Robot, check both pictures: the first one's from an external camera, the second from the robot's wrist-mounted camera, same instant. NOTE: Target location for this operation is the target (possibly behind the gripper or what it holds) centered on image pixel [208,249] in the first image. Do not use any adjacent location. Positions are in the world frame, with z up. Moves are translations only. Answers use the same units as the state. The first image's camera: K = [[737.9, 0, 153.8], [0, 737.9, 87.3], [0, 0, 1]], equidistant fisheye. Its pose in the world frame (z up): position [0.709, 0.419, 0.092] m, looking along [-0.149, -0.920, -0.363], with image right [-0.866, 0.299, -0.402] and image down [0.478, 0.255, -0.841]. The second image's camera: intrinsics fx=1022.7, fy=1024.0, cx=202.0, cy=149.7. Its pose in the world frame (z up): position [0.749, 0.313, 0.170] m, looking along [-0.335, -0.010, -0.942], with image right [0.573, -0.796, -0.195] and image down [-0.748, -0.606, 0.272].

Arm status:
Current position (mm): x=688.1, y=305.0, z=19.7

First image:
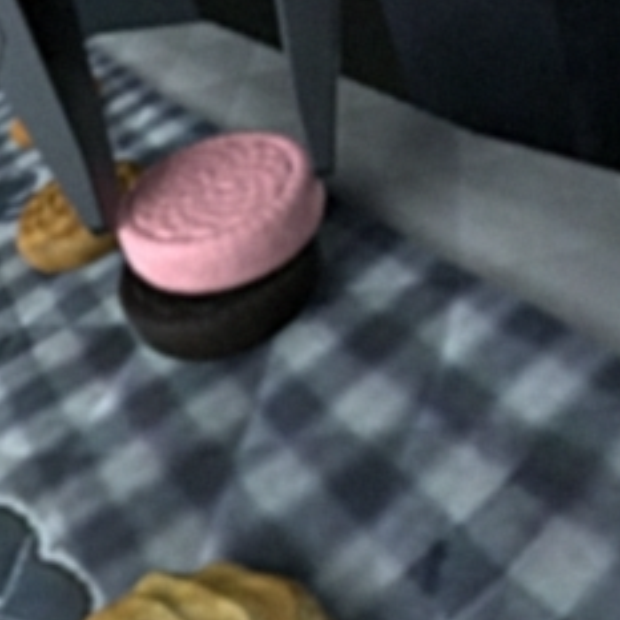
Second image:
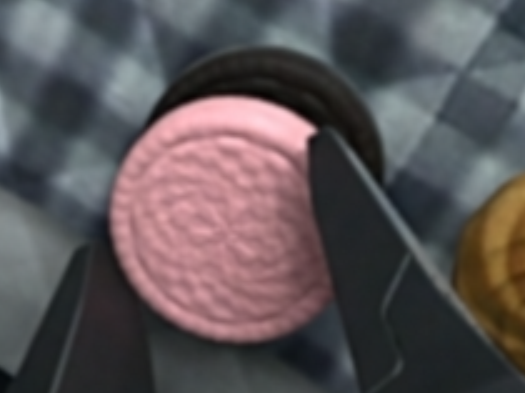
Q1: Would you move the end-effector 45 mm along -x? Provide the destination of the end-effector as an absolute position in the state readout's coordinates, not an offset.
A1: x=643.1, y=305.0, z=19.7

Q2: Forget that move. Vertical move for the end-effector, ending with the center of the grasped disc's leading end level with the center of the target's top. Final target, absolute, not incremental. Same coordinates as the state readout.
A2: x=688.1, y=305.0, z=17.5
